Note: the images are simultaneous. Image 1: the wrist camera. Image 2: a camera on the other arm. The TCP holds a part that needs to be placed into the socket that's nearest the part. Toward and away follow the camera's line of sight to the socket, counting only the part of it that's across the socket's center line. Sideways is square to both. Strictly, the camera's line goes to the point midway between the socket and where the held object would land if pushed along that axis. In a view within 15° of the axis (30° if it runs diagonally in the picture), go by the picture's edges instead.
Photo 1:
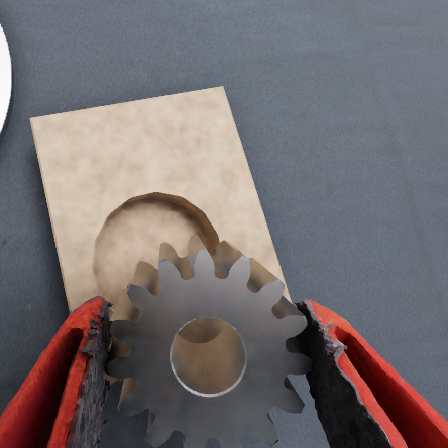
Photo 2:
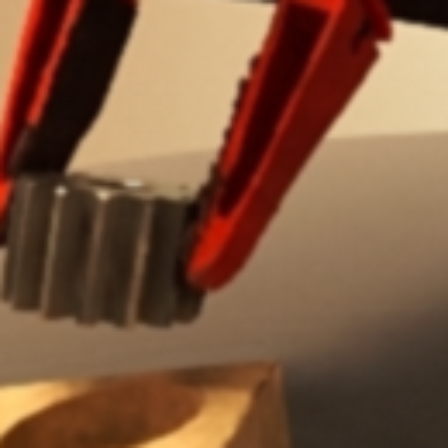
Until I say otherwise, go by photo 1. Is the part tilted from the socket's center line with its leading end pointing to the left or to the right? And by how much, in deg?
Right, 13.8 degrees
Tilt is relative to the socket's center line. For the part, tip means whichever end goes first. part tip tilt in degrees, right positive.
13.8
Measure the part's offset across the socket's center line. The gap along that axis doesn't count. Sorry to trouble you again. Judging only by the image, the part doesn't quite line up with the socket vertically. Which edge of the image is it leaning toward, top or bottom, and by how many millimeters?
Bottom, 14.4 mm
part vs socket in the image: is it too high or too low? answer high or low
low
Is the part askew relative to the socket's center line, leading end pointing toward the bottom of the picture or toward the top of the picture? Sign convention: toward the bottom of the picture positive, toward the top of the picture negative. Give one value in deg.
-9.9
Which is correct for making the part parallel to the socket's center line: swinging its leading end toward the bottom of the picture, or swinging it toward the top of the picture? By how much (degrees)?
Down, 9.9 degrees
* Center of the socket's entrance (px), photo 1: (159, 258)
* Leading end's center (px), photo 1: (197, 314)
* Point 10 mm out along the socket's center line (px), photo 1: (167, 258)
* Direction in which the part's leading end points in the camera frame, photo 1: [0.03, 0.08, 1.00]
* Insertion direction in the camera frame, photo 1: [-0.21, 0.24, 0.95]
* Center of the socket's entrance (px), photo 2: (99, 420)
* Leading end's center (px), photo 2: (100, 304)
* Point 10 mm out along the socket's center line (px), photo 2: (90, 373)
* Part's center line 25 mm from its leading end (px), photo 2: (118, 186)
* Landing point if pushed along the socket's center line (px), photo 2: (116, 395)
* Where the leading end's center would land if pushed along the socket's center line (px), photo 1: (177, 304)
